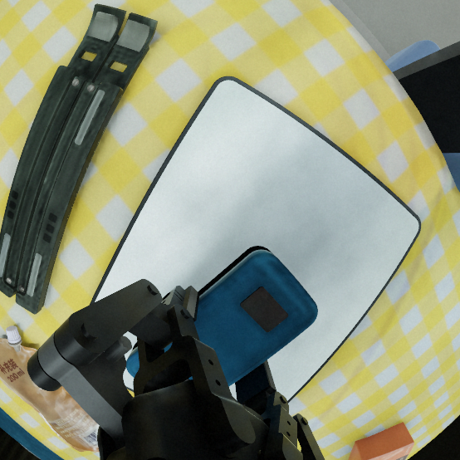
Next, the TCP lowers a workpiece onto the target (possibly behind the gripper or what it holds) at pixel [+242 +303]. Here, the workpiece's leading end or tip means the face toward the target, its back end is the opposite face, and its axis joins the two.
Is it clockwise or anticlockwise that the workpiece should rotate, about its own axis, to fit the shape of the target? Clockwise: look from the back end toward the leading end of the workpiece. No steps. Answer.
anticlockwise
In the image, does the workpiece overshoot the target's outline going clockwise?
Yes.
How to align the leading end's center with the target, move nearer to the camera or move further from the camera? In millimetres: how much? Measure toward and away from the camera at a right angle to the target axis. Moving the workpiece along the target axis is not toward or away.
16 mm further
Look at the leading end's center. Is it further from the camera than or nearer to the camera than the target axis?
nearer
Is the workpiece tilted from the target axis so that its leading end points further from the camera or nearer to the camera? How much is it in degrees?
4° further
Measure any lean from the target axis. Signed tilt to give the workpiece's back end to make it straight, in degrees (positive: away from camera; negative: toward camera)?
+4°
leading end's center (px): (218, 328)
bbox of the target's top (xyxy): [66, 68, 426, 438]
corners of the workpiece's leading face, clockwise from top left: (128, 347), (259, 238), (312, 299), (184, 395)
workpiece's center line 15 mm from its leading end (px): (218, 339)
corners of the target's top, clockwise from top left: (222, 68), (426, 223), (250, 438), (66, 355)
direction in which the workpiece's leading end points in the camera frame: [-0.02, -0.13, 0.99]
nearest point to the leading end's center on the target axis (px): (251, 344)
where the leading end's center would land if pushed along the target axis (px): (217, 289)
